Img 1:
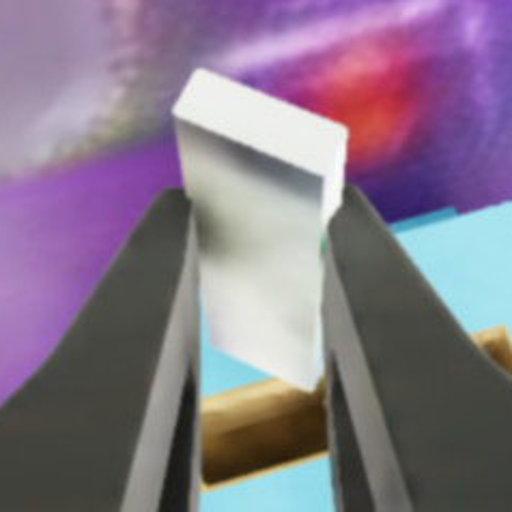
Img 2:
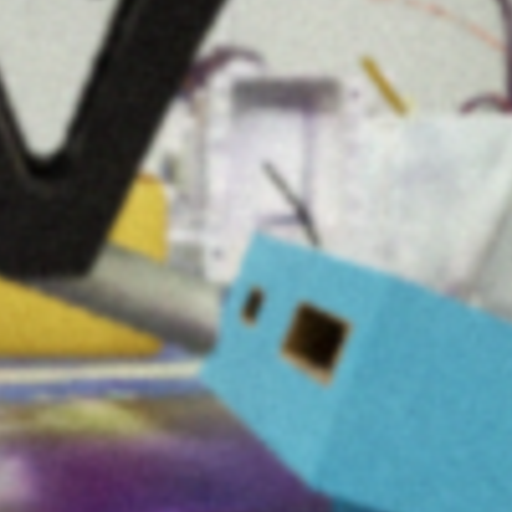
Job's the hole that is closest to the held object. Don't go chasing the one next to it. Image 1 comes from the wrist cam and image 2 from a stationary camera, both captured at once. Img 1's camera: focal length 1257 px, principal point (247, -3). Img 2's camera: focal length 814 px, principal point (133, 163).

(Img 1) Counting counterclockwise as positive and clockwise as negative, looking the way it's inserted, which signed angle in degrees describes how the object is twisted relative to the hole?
-41°

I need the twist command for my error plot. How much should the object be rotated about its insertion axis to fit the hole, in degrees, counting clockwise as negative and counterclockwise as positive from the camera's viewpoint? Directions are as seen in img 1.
41°

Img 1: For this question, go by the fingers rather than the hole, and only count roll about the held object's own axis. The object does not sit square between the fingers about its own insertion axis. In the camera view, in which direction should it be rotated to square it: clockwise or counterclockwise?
Counterclockwise

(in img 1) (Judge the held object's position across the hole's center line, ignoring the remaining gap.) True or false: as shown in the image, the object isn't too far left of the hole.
True

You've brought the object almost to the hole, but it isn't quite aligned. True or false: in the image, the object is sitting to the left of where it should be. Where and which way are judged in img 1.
False

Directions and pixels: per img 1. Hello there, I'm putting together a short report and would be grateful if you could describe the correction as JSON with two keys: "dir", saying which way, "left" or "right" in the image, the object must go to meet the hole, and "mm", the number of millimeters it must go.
{"dir": "left", "mm": 0.9}

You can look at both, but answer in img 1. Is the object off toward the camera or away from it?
away
